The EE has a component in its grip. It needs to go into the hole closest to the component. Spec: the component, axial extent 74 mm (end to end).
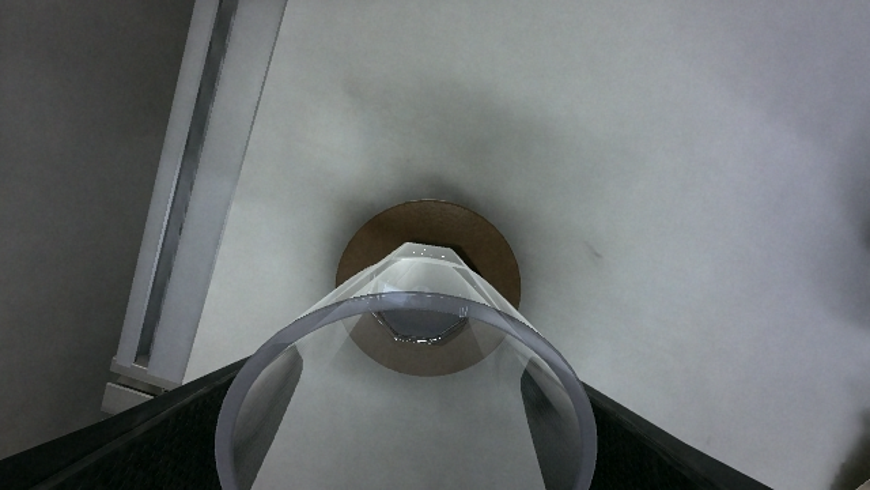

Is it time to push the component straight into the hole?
Not yet. Shift the component 3 mm to the right and 1 mm further from the camera. Then slide it straight in.
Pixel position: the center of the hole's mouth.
(428, 294)
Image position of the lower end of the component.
(421, 295)
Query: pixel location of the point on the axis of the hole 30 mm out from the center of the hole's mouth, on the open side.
(428, 326)
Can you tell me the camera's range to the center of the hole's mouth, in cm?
12.2 cm
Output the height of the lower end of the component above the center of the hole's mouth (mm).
3 mm
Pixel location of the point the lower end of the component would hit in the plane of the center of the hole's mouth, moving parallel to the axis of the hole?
(421, 292)
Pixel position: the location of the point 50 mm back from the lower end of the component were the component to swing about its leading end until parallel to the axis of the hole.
(415, 368)
